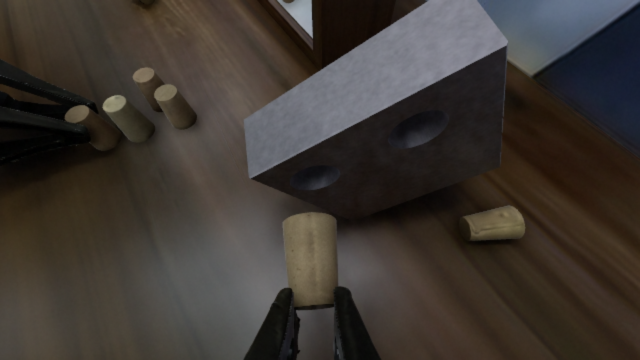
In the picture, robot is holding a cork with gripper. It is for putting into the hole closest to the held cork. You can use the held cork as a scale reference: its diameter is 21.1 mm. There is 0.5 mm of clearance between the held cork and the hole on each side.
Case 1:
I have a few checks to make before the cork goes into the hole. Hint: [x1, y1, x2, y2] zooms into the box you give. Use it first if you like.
[240, 120, 480, 360]
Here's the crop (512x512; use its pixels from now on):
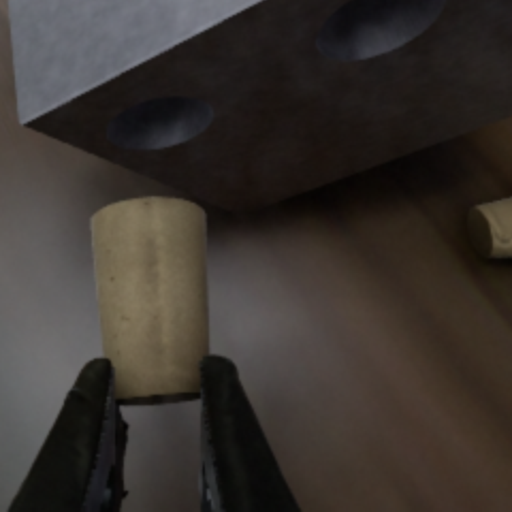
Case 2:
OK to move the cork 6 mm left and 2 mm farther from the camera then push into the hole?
Not yet. That move goes the wrong way. Swing the cork's tail end 7° right and 4° farther from the camera, pivoting on its leading end. Move the cork 6 mm right and 2 mm farther from the camera. Then push it straight in.
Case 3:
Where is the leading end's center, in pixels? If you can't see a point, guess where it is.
x=148, y=219
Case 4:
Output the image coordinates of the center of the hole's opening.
x=160, y=125
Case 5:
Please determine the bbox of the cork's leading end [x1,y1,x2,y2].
[91, 196, 205, 238]
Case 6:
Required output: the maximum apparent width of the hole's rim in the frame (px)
109 px
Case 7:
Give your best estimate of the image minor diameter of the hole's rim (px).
49 px
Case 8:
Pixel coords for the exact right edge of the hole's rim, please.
x=213, y=114
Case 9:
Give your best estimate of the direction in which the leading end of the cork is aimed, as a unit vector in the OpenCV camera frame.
[-0.08, -0.86, 0.50]
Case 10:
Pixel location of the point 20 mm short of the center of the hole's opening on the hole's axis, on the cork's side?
x=180, y=218
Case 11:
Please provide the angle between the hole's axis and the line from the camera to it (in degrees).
63°
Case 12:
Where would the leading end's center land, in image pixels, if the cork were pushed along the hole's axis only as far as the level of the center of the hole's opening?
x=130, y=126
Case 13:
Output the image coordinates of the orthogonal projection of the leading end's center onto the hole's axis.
x=179, y=216
